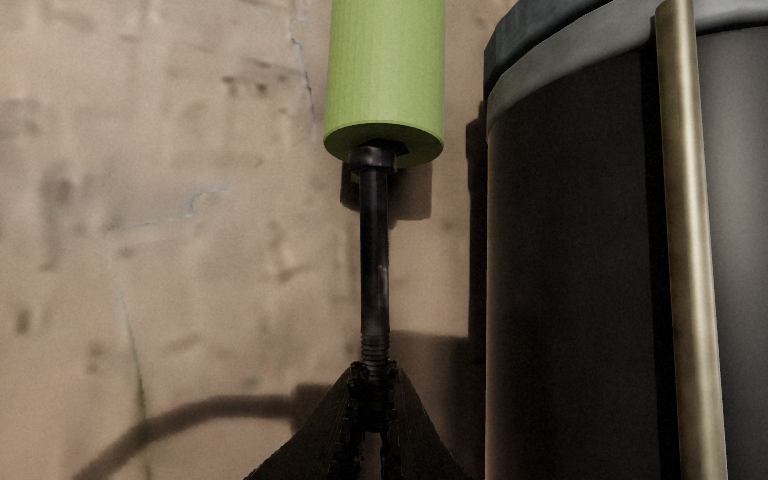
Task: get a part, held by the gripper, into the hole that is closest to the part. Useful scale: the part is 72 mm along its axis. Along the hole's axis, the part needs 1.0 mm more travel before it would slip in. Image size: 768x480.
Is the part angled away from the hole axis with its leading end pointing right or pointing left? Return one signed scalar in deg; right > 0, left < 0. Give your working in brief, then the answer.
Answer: Leading end at [372, 152]
50 mm back along its center line: [375, 341]
If it were straight, that would be at [364, 344]
The difference has a component of 11.2 px right
At about 3.94 px/mm, that's 11.2 / 3.94 = 2.8 mm
Its back end leans asin(2.8 / 50) = 3° that way, so its leading end points left
Answer: -3
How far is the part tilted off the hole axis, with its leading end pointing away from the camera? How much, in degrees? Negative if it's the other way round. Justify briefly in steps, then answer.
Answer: Leading end at [372, 152]
50 mm back along its center line: [375, 341]
If it were straight, that would be at [364, 344]
The difference has a component of 2.0 px away from the camera
At about 0.48 px/mm, that's 2.0 / 0.48 = 4.2 mm
Its back end leans asin(4.2 / 50) = 5° that way, so its leading end points towards the camera
Answer: -5
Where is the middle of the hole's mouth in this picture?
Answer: [383, 149]
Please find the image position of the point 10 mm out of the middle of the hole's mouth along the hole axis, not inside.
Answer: [381, 185]
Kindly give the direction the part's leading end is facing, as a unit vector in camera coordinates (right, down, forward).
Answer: [-0.02, -1.00, 0.06]
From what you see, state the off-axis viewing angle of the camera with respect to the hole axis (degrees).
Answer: 68°
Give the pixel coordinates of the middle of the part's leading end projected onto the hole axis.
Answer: [383, 152]
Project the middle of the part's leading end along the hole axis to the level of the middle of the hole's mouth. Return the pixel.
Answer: [372, 148]
